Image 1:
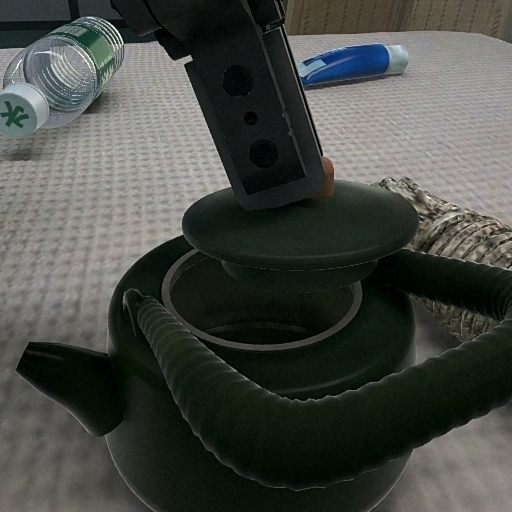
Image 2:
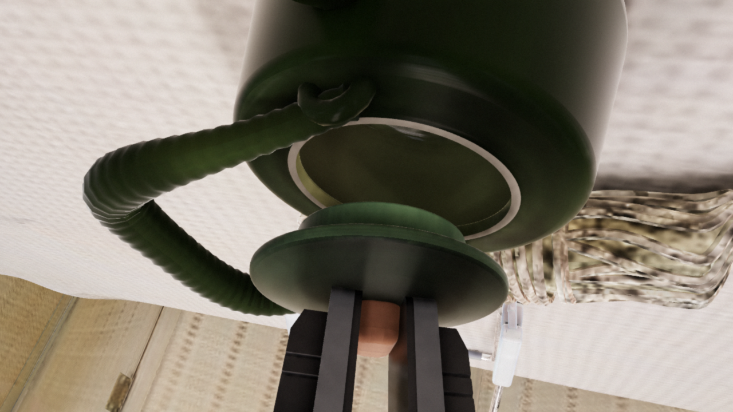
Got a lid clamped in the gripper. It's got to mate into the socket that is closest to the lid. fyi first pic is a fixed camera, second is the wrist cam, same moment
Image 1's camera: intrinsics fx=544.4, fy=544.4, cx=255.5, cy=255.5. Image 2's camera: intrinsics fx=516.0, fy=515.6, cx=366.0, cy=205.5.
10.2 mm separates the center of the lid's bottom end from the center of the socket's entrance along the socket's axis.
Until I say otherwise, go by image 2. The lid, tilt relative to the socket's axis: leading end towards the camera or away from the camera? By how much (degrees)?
3 degrees away

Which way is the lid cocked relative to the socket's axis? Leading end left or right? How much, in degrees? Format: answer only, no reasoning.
8 degrees left

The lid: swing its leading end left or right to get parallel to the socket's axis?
right

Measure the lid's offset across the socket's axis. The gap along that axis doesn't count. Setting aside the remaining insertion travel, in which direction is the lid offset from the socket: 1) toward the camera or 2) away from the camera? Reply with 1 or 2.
2

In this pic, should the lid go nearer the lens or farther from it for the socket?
Nearer
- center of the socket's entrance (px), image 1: (261, 283)
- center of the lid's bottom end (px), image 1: (298, 257)
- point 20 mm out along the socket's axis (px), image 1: (262, 221)
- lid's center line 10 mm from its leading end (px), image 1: (298, 222)
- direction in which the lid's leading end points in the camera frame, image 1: [0.04, 0.91, 0.41]
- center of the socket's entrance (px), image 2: (400, 191)
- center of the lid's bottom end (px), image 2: (380, 242)
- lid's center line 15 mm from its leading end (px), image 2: (376, 299)
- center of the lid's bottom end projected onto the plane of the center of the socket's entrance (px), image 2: (388, 207)
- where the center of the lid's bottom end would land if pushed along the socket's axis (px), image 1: (297, 287)

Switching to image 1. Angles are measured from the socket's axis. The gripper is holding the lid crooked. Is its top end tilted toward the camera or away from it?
away

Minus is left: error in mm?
10 mm

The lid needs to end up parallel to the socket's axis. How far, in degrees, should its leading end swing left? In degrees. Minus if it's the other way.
3

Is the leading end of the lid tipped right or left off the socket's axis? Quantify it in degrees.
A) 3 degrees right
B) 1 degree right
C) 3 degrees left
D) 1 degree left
A
